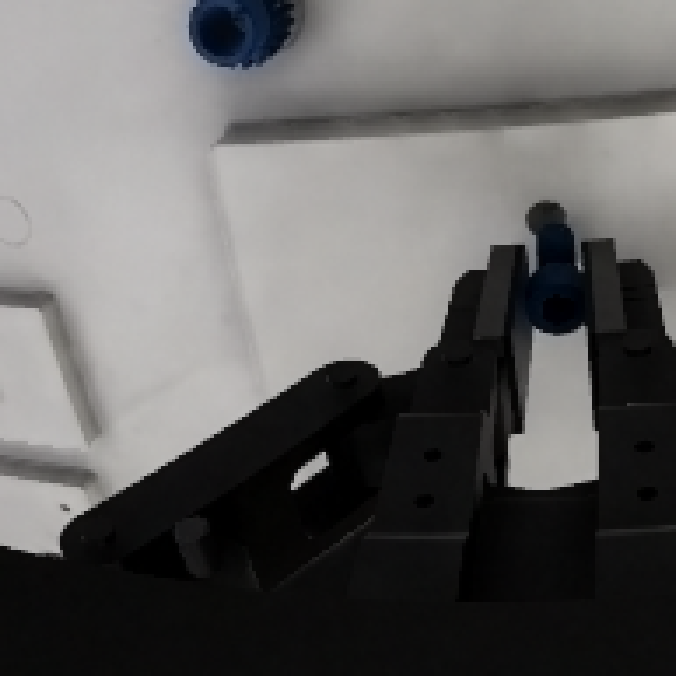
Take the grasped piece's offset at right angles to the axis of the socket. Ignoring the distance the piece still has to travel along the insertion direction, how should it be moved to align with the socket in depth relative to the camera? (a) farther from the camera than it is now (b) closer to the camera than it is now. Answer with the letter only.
b
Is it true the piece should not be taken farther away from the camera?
Yes
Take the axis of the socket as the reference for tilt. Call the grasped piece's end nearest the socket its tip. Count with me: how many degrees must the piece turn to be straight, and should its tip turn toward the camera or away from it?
4 degrees, away from the camera.
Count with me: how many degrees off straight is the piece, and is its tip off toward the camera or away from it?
4 degrees, toward the camera.
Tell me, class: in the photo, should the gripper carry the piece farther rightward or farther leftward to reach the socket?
It should carry it farther leftward.
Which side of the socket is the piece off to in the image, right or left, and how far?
Right, 2 mm
